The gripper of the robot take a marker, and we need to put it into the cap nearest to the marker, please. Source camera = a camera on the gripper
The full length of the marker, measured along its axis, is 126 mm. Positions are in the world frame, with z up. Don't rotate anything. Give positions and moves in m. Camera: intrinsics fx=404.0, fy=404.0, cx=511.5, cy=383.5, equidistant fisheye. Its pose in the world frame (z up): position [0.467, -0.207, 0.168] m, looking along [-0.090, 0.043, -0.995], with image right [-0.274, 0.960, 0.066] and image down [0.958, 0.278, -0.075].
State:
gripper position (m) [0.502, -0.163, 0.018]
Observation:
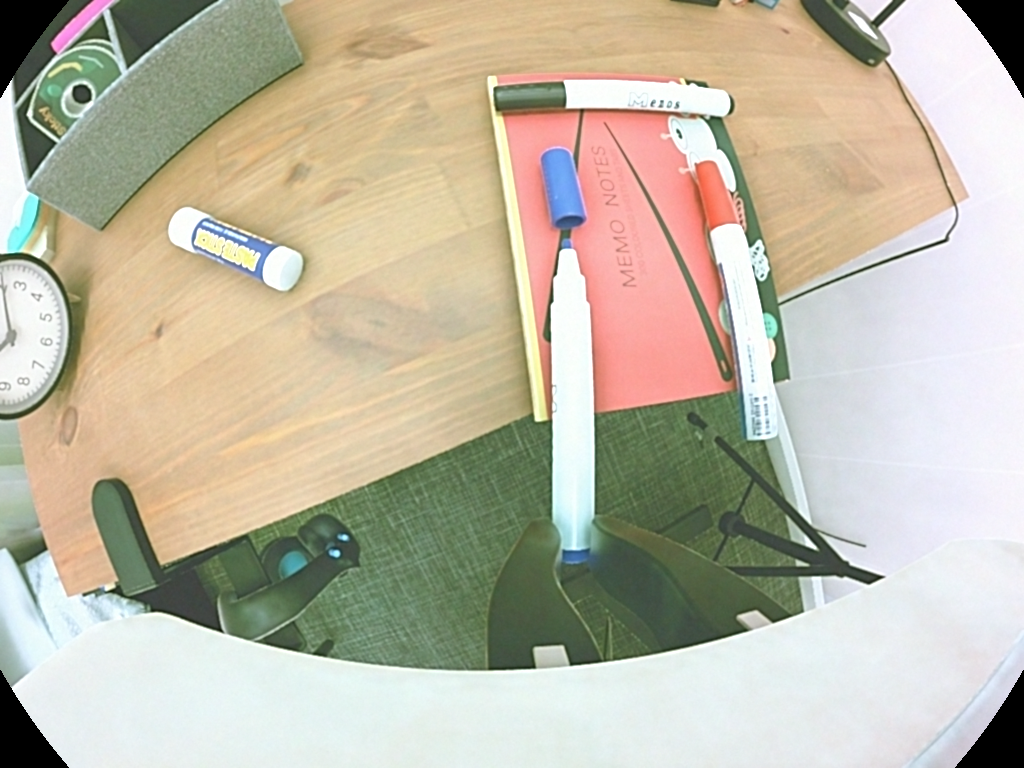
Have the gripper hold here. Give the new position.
[0.502, -0.163, 0.018]

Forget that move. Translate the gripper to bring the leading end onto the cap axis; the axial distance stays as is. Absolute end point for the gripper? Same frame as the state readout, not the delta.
[0.501, -0.161, 0.020]
